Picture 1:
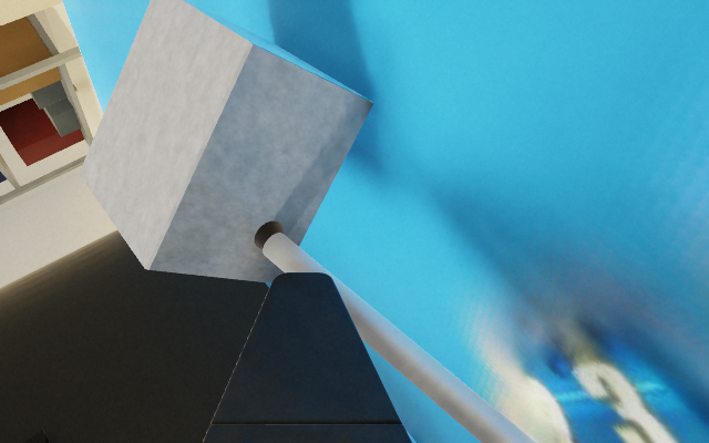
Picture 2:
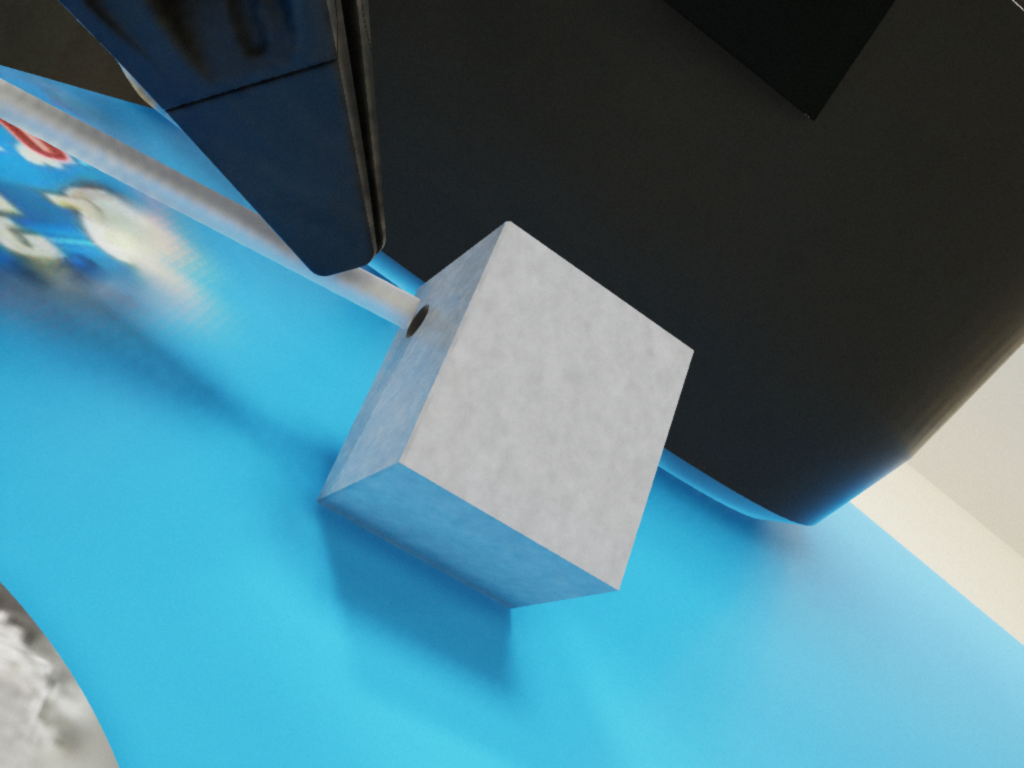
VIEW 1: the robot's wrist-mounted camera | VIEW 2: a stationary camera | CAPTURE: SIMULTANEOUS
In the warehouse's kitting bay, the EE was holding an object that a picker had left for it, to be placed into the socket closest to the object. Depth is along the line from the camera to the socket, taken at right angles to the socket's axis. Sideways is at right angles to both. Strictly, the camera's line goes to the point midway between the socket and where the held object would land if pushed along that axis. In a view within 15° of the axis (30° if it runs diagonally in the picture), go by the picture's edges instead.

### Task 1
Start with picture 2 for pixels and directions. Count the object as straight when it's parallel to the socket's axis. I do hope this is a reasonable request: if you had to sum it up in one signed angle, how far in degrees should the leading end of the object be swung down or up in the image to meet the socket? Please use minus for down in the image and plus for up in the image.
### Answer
-5.0°

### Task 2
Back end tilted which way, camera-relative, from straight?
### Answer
Away from the camera.

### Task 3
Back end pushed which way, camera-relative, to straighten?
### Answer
Toward the camera.

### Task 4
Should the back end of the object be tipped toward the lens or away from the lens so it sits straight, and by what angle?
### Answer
Toward the lens, 13.0°

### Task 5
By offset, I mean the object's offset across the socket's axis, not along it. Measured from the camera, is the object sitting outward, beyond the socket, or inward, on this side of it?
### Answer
Outward
